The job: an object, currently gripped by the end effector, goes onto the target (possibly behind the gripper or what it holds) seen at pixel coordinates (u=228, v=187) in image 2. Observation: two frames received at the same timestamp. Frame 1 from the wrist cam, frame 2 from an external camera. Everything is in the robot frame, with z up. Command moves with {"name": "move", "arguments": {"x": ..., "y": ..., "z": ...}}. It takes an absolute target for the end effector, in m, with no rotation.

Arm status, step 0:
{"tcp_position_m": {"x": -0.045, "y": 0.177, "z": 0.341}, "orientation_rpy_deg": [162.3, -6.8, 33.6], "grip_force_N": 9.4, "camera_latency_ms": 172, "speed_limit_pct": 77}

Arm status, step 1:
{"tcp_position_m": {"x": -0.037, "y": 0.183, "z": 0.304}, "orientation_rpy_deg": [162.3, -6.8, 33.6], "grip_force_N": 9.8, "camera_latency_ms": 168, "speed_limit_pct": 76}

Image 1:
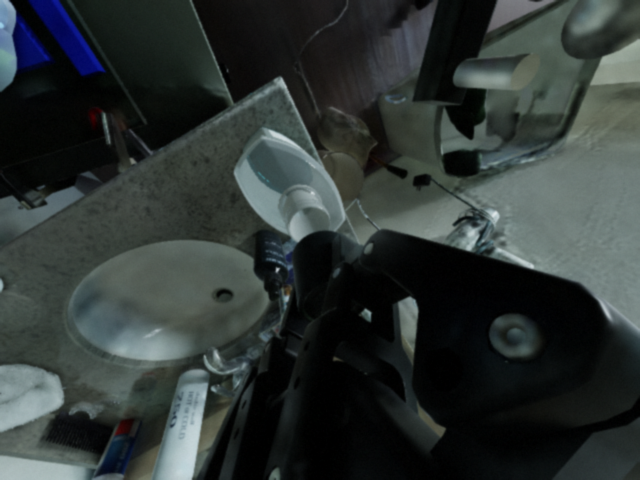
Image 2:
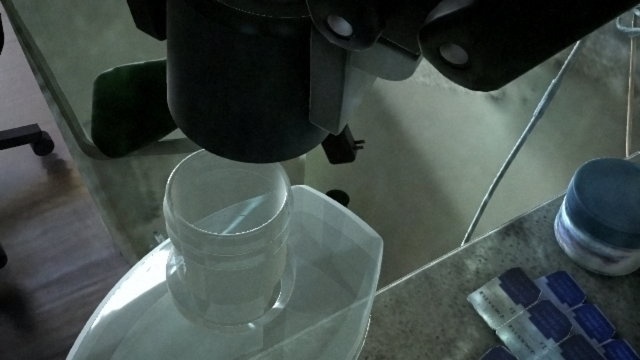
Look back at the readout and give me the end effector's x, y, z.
{"x": -0.037, "y": 0.183, "z": 0.304}
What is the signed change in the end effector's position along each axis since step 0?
{"x": 0.008, "y": 0.006, "z": -0.037}
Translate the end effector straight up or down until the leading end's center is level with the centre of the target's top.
{"name": "move", "arguments": {"x": -0.037, "y": 0.183, "z": 0.273}}
